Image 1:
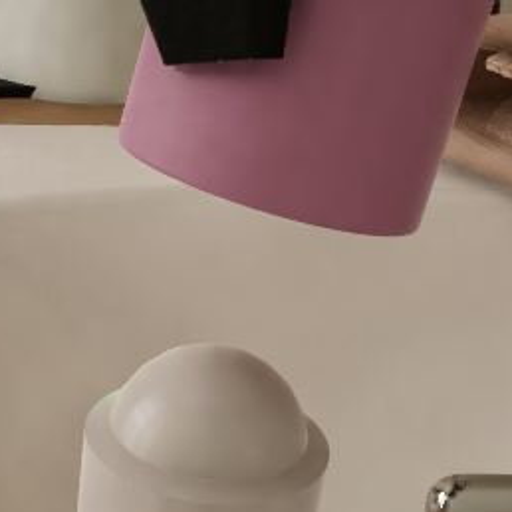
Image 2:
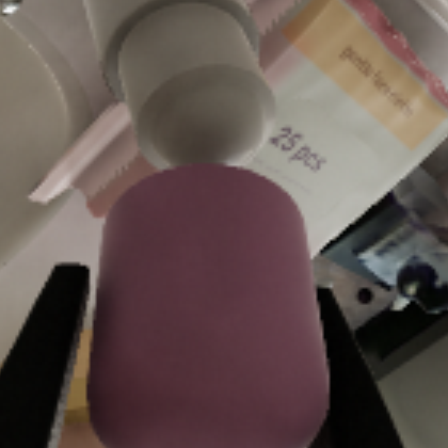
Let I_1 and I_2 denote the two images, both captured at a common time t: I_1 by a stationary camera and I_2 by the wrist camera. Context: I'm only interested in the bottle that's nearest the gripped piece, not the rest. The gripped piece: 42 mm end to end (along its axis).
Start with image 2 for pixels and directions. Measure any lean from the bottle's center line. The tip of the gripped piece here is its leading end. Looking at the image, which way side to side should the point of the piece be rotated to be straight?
Left
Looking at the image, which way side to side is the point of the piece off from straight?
Right
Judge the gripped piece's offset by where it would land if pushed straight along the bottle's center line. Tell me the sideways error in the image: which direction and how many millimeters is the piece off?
Left, 8 mm
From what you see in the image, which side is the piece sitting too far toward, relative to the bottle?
The left
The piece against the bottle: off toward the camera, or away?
toward the camera
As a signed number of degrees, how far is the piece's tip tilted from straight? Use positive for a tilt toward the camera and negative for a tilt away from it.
-7°
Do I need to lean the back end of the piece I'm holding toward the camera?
No.
